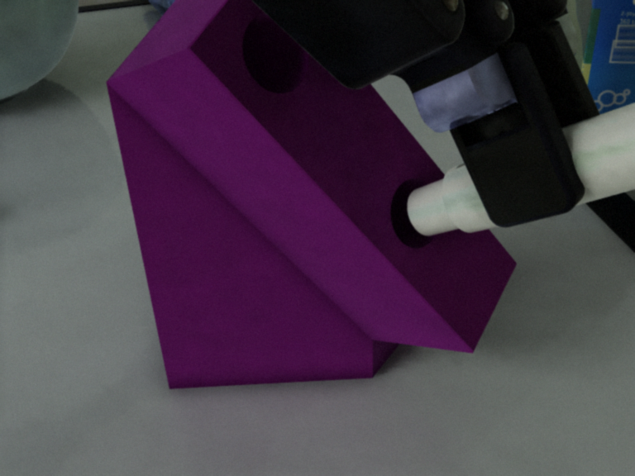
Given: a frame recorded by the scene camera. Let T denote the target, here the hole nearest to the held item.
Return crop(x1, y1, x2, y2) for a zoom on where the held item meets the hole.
crop(320, 30, 620, 330)
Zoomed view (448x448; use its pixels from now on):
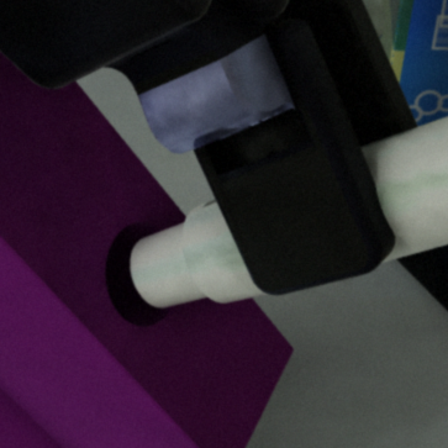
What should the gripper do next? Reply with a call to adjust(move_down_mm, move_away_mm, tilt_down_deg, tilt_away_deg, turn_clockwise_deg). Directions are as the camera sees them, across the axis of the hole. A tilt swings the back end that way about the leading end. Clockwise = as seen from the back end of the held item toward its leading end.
adjust(0.0, 0.3, 12, -6, 0)
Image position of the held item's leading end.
(151, 273)
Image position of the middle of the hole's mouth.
(143, 274)
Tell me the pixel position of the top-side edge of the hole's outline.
(141, 221)
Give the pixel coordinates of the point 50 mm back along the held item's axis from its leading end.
(405, 194)
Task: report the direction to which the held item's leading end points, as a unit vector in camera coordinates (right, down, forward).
[-0.67, 0.22, 0.71]
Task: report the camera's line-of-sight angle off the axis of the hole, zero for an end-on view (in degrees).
45°
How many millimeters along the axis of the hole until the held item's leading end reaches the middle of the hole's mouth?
2.3 mm
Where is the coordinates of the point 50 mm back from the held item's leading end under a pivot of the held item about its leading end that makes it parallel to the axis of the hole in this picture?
(394, 261)
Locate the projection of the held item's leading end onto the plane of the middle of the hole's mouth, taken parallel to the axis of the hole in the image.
(142, 274)
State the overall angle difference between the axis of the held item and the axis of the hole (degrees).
13°
